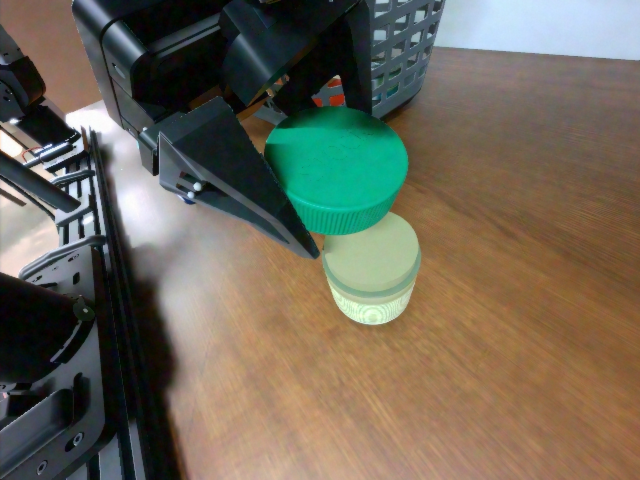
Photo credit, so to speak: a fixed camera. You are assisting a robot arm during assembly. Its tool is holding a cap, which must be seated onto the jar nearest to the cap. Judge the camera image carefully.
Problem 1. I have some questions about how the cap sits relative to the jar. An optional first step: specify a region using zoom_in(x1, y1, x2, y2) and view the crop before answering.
zoom_in(200, 90, 460, 350)
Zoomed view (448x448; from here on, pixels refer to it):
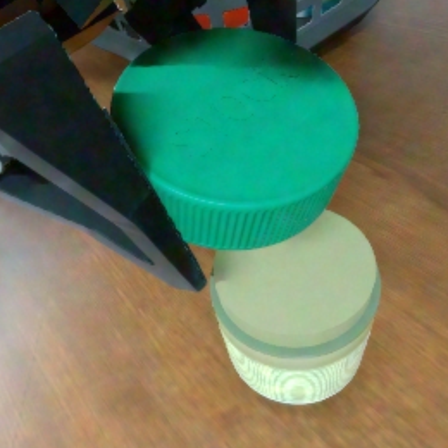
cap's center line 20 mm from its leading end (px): (235, 103)
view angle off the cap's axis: 42 deg
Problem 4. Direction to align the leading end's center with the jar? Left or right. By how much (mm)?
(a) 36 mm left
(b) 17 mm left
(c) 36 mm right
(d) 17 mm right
d
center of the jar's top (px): (290, 262)
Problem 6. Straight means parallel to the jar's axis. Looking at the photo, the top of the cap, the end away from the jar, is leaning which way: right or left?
right
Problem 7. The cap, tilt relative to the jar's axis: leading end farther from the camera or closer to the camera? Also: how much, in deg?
farther, 10 deg
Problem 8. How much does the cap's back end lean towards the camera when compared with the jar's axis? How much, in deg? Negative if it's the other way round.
10
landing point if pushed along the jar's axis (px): (244, 243)
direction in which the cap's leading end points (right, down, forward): [-0.04, 0.45, 0.89]
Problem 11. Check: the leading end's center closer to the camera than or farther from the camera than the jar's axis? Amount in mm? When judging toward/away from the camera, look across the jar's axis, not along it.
farther, 11 mm
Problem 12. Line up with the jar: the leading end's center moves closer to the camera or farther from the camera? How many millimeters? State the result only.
closer, 11 mm
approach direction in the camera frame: [0.19, 0.59, 0.79]
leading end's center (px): (228, 155)
